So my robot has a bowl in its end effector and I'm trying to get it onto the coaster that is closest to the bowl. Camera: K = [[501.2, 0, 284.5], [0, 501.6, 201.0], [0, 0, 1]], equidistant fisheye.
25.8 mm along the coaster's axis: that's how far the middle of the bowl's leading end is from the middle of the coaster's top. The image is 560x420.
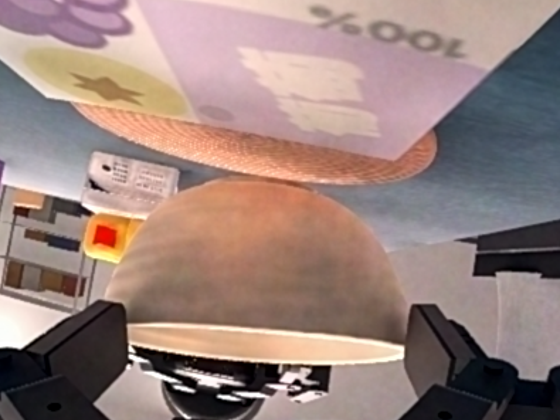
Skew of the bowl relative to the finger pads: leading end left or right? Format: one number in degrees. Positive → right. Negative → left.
2
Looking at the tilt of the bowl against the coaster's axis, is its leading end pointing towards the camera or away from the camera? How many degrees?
15 degrees away
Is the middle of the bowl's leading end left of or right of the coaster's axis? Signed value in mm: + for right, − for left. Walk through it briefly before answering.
Leading end at (261,203), coaster at (241,137)
Gap along the axis ≈ 25.8 mm
Pushed straight on, it lands at (273,141)
Its miss has a component of 31.4 px right
Scale that way ≈ 2.46 px/mm
Offset = 31.4 / 2.46 = 12.8 mm
Answer: 12.8
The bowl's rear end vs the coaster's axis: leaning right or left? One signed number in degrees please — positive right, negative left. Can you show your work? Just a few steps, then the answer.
Leading end at (261,203)
50 mm back along its center line: (249,330)
If it were straight, that would be at (237,328)
The difference has a component of 10.9 px right
At about 2.65 px/mm, that's 10.9 / 2.65 = 4.1 mm
Its rear end leans asin(4.1 / 50) = 5° that way, so its leading end points left
Answer: 5
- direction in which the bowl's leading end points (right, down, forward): [0.07, -0.92, 0.39]
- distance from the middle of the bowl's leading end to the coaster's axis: 13.2 mm
